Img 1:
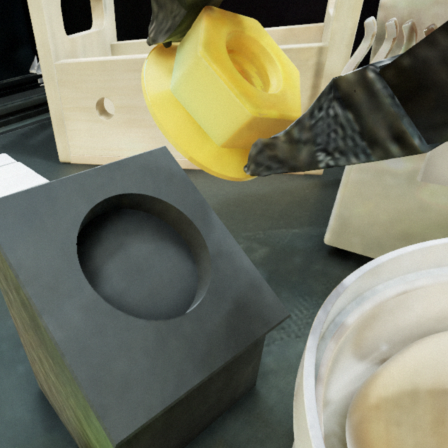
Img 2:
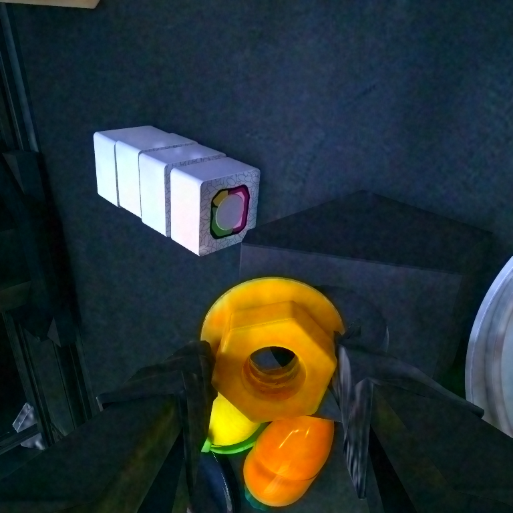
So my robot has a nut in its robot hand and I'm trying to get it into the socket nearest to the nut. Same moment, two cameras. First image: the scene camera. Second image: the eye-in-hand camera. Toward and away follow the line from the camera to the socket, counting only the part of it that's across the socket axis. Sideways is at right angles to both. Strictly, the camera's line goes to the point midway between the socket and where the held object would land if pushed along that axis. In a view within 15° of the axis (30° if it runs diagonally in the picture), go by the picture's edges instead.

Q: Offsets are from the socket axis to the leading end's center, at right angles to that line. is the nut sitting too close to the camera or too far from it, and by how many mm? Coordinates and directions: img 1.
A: too far from the camera, 19.9 mm
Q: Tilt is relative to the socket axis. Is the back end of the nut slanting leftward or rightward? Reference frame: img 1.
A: It slants rightward.
